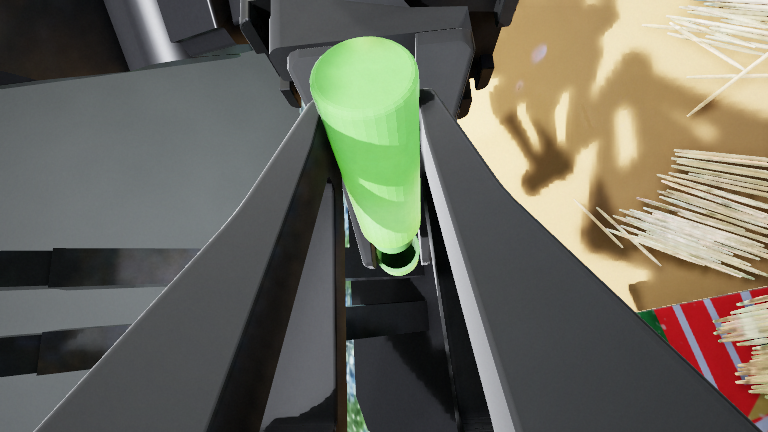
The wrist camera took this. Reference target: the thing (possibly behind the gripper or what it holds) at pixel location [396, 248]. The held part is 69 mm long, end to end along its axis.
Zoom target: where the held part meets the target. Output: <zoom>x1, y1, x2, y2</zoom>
<zoom>300, 140, 490, 330</zoom>
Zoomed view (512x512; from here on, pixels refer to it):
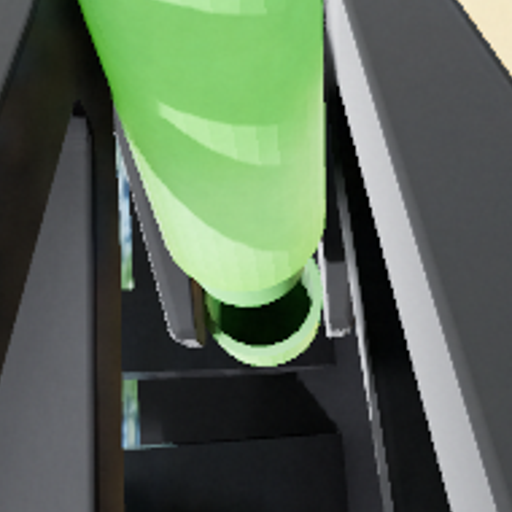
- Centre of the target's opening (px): x=259, y=292
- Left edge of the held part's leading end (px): x=189, y=252
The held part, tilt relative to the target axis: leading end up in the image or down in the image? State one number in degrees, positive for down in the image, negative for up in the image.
14
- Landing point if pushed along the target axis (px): x=257, y=281
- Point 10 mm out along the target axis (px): x=256, y=283
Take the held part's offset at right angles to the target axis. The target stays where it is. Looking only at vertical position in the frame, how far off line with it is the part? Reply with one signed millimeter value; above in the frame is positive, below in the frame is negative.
+1.8 mm
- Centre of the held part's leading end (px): x=248, y=251
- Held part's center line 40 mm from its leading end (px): x=215, y=69
